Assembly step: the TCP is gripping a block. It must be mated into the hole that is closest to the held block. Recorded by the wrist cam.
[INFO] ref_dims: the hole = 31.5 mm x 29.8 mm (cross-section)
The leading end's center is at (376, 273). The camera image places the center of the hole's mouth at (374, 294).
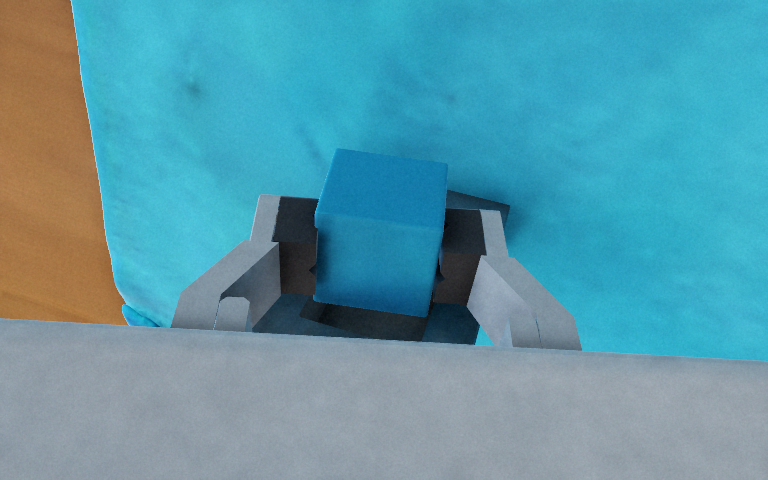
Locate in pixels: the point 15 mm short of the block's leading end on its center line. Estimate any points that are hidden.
(381, 230)

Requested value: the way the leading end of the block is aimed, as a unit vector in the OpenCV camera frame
[-0.09, 0.75, 0.66]

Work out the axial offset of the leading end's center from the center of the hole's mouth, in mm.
5.7

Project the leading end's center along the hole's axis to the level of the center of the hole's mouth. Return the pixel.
(374, 289)

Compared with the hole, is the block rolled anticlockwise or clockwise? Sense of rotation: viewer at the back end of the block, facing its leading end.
Anticlockwise

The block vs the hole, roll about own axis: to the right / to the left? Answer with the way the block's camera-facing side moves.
Right

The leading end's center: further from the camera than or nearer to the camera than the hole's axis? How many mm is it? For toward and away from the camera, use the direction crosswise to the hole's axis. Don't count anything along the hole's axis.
1.9 mm further

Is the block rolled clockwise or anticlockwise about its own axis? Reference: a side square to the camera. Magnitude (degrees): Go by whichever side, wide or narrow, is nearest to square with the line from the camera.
3° clockwise

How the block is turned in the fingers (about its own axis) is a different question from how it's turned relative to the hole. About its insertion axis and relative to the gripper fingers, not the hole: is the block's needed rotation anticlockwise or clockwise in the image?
anticlockwise

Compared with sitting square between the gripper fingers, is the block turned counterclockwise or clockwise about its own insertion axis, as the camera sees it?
Clockwise

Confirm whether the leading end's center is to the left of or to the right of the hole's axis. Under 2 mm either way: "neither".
neither

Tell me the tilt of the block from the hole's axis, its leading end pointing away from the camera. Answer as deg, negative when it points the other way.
1

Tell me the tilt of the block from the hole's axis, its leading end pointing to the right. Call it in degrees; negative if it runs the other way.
0
